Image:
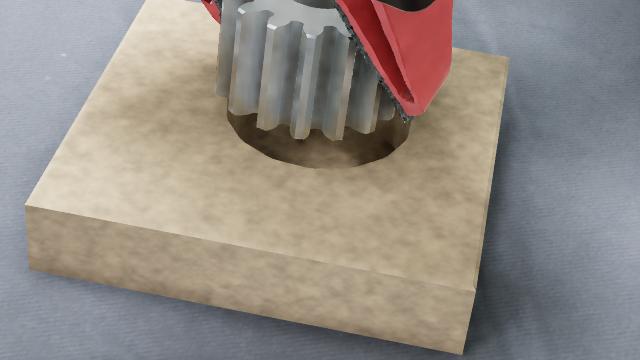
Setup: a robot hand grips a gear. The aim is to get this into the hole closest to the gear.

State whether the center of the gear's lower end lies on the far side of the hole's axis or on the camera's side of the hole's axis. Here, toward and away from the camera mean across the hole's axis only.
Far side
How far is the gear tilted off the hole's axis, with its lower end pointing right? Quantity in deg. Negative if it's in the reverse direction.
-2
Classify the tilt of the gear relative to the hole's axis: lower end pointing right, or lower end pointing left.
Left
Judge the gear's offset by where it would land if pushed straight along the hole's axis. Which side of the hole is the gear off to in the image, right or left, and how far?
Left, 3.3 mm
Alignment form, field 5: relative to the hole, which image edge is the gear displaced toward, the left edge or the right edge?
Left edge
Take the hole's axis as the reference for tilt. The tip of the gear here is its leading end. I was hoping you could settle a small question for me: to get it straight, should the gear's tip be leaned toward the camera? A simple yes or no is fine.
No
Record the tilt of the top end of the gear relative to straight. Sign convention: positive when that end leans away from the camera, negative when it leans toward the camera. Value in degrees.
4°
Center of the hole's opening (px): (319, 111)
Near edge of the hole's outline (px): (313, 168)
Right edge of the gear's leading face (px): (398, 103)
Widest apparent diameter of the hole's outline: 185 px
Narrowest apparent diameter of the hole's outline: 107 px
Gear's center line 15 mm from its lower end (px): (314, 33)
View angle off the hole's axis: 55°
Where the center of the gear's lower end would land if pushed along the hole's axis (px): (304, 107)
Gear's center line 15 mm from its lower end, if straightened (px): (311, 35)
